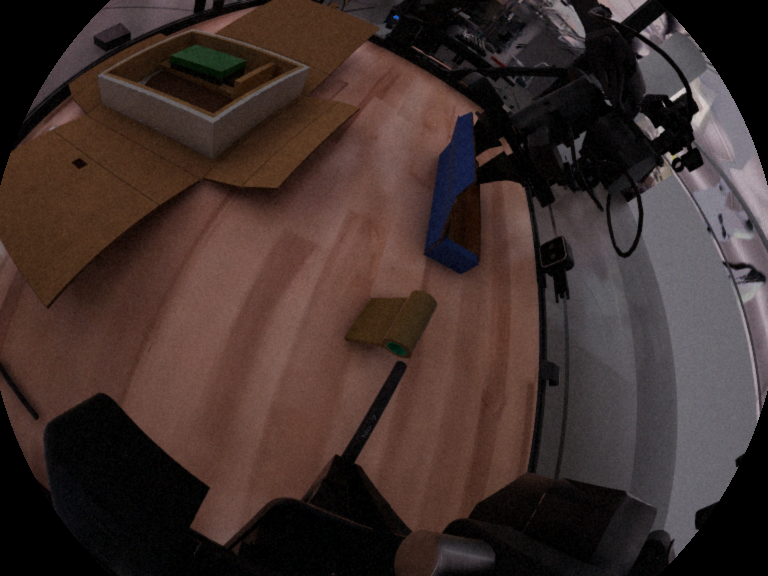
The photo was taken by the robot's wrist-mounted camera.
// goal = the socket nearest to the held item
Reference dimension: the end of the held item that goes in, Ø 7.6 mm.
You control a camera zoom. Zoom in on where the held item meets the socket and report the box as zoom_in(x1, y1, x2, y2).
zoom_in(350, 320, 450, 420)
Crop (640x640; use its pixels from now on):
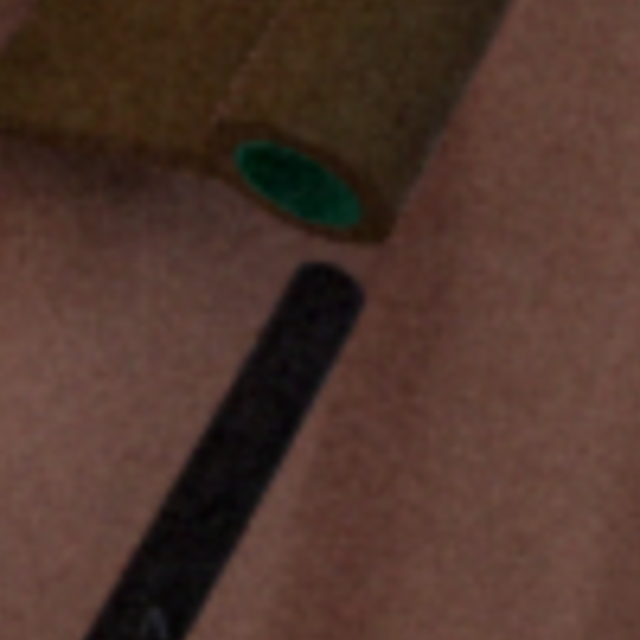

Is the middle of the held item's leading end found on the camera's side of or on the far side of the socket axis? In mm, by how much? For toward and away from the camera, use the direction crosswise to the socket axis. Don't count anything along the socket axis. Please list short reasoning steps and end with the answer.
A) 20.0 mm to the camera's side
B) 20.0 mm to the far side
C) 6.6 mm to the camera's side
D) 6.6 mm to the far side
Leading end at (339, 269), socket at (297, 185)
Gap along the axis ≈ 8.1 mm
Pushed straight in, it lands at (379, 197)
Its miss has a component of 28.8 px towards the camera
Scale that way ≈ 4.34 px/mm
Offset = 28.8 / 4.34 = 6.6 mm
Answer: C

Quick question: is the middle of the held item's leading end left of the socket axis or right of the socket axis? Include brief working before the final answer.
Leading end at (339, 269), socket at (297, 185)
Gap along the axis ≈ 8.1 mm
Pushed straight in, it lands at (379, 197)
Its miss has a component of 77.4 px right
Scale that way ≈ 10.71 px/mm
Offset = 77.4 / 10.71 = 7.2 mm
Answer: Right

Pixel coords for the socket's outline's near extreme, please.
(308, 161)

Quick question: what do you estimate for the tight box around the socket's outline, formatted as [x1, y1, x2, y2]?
[241, 146, 353, 222]

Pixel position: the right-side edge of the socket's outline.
(353, 215)

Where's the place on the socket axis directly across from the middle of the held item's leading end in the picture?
(257, 254)

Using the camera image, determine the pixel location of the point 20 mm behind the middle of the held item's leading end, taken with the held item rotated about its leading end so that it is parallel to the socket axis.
(233, 458)
